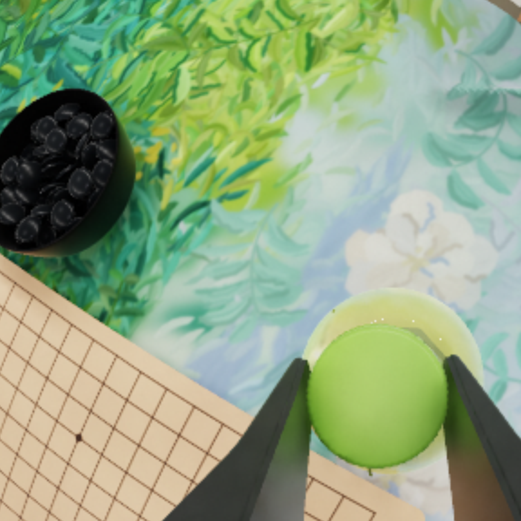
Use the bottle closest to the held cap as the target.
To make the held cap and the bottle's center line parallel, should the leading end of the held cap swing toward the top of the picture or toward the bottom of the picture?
down

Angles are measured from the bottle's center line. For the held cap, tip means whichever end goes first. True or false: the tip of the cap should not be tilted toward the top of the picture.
True

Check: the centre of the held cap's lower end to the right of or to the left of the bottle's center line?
left

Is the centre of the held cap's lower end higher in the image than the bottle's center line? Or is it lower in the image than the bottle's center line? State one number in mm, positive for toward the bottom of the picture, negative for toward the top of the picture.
3.7

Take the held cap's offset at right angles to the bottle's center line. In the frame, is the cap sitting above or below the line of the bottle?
Below
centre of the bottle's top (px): [397, 377]
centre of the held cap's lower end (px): [377, 392]
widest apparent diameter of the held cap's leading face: 137 px
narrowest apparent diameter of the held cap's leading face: 134 px
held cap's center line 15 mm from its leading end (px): [377, 398]

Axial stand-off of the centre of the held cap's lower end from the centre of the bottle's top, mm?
Can't tell exactly from nearly end-on: roughly 1 to 14 mm. A look from the side would help.
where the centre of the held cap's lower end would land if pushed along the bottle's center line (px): [377, 392]
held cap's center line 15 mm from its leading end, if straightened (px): [377, 392]
